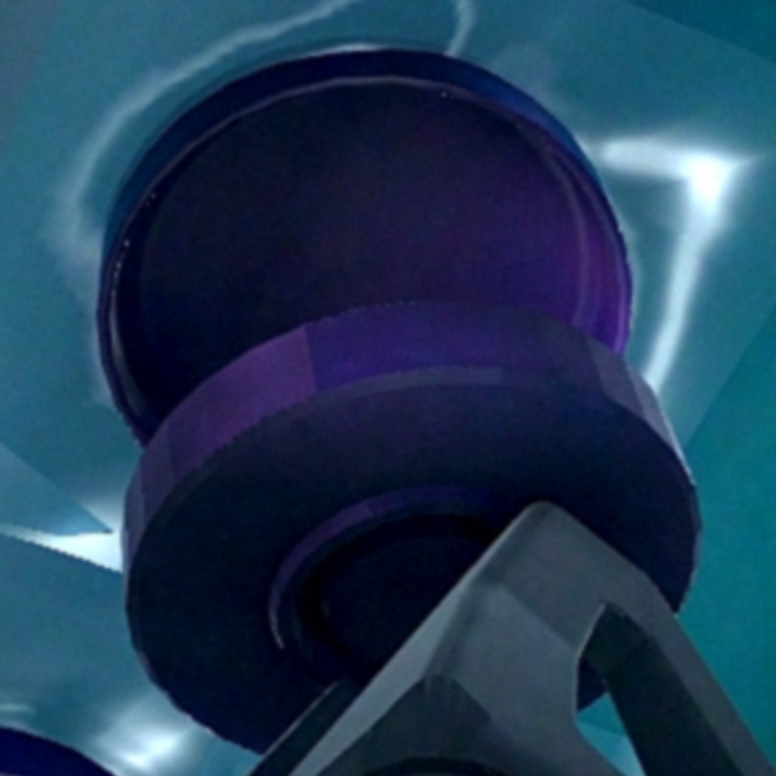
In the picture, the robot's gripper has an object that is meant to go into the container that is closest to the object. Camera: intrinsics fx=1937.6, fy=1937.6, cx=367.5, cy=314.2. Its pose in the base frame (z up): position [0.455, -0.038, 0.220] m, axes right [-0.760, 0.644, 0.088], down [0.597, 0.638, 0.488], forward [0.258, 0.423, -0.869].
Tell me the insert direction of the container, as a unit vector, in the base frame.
[0.00, 0.00, -1.00]

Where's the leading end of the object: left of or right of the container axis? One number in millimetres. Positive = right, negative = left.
0

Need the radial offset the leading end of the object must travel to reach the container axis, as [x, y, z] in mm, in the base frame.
[0.1, 0.1, 0.0]

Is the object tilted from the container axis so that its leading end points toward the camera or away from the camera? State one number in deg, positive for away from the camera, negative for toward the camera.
-11

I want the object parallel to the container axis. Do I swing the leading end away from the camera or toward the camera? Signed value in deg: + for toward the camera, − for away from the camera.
-11

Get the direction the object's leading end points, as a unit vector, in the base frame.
[-0.07, -0.18, -0.98]

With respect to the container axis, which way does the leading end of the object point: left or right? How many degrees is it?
left, 2°

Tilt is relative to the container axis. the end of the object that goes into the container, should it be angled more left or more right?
right

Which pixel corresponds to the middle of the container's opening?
x=367, y=326

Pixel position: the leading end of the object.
x=399, y=503

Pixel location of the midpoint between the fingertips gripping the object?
x=488, y=636

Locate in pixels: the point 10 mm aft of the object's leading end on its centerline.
x=416, y=578

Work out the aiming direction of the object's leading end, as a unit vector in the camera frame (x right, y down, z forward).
[-0.15, -0.64, 0.76]

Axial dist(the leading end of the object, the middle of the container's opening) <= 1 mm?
no

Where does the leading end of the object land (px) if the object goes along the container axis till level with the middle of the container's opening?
x=368, y=325

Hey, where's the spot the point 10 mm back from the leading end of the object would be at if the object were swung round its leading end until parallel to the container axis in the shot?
x=410, y=564
